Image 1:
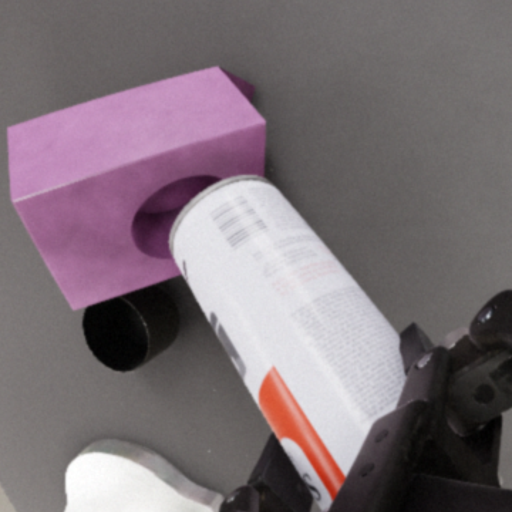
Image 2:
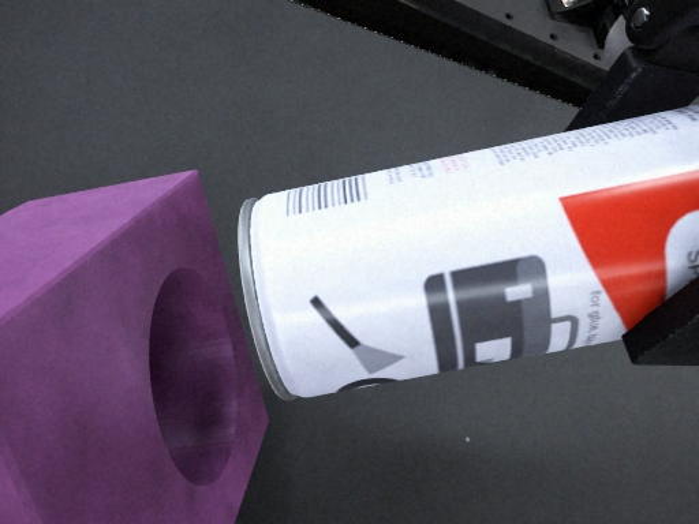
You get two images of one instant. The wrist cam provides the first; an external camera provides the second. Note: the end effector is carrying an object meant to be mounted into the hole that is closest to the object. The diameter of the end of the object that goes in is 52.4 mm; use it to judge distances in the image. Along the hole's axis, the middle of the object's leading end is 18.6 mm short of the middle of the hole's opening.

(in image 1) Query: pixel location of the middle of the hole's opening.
(187, 220)
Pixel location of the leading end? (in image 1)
(225, 223)
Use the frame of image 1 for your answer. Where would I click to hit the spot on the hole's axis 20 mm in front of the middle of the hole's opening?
(202, 252)
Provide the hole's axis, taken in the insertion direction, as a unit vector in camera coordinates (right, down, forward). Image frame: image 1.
[-0.35, -0.66, 0.66]
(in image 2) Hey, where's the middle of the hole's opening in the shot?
(199, 373)
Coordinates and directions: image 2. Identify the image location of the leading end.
(268, 299)
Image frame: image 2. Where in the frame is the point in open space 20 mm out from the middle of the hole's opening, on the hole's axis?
(276, 362)
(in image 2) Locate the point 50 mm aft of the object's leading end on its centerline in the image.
(461, 261)
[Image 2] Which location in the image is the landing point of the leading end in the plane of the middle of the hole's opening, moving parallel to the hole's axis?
(200, 309)
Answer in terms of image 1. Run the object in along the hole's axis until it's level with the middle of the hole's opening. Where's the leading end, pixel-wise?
(209, 194)
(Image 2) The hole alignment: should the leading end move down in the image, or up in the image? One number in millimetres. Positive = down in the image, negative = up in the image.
16.0
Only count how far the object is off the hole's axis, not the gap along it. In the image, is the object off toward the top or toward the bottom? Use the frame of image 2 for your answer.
Top
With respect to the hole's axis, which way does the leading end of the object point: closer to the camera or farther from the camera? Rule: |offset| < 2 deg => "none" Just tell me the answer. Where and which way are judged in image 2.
Closer
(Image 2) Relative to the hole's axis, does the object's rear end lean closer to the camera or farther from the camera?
Farther
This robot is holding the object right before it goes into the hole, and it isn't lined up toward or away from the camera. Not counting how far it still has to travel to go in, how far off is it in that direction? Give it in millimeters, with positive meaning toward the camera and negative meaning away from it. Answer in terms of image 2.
-5.6 mm
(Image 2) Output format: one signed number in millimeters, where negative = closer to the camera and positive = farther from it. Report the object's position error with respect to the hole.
5.6
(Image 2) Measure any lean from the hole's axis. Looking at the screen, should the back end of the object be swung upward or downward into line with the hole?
downward
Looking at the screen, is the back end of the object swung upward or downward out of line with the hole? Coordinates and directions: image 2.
upward
